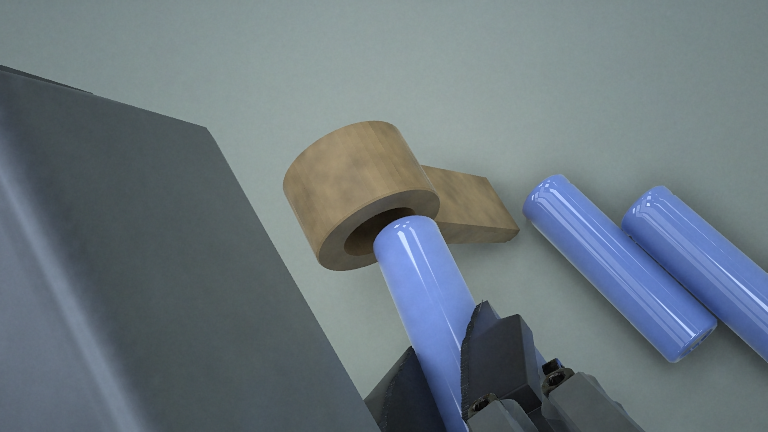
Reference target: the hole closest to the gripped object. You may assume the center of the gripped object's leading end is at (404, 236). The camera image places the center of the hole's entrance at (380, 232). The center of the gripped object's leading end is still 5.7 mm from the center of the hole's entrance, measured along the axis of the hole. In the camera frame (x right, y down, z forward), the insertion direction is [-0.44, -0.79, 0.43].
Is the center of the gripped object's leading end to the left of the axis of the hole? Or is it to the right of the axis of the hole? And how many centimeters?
right, 0.50 cm

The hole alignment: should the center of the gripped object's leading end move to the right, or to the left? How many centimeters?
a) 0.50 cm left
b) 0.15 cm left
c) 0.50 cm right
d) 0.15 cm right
a

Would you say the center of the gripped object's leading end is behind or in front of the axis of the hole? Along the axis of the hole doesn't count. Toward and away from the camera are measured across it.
in front

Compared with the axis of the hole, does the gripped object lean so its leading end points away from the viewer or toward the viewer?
away

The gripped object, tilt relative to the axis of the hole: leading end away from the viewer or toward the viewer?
away

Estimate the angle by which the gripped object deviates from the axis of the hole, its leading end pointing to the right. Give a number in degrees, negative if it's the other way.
4

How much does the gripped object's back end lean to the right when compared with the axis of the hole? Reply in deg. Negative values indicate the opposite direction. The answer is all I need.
-4
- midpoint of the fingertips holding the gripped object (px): (454, 331)
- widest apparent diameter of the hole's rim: 80 px
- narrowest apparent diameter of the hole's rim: 33 px
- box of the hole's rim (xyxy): [344, 207, 416, 255]
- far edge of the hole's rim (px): (388, 245)
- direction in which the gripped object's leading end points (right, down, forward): [-0.31, -0.72, 0.62]
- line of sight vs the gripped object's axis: 53°
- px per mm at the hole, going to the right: 3.7
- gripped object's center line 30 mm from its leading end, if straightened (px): (460, 335)
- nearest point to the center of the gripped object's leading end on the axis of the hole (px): (389, 249)
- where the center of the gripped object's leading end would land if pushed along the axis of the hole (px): (394, 219)
